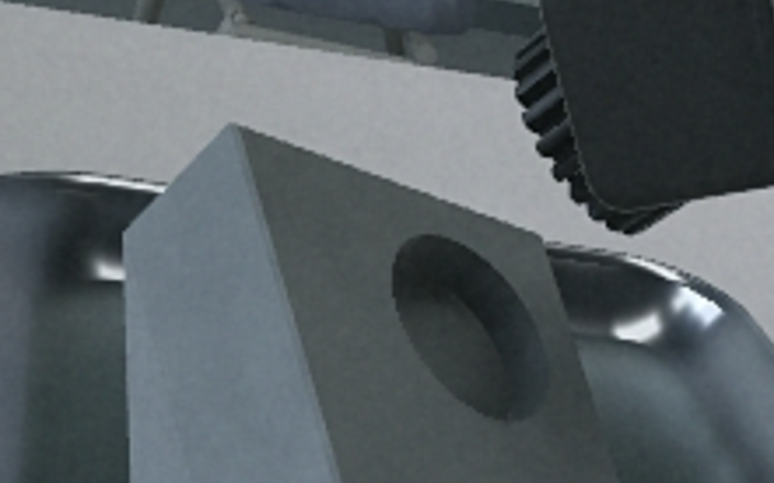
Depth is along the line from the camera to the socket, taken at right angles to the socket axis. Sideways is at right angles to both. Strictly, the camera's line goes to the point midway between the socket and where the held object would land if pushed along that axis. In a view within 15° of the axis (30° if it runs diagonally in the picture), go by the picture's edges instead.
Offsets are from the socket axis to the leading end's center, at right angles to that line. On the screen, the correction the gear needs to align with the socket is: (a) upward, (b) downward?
(b) downward
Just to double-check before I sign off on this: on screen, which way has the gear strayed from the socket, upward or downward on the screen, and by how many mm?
Upward, 9 mm
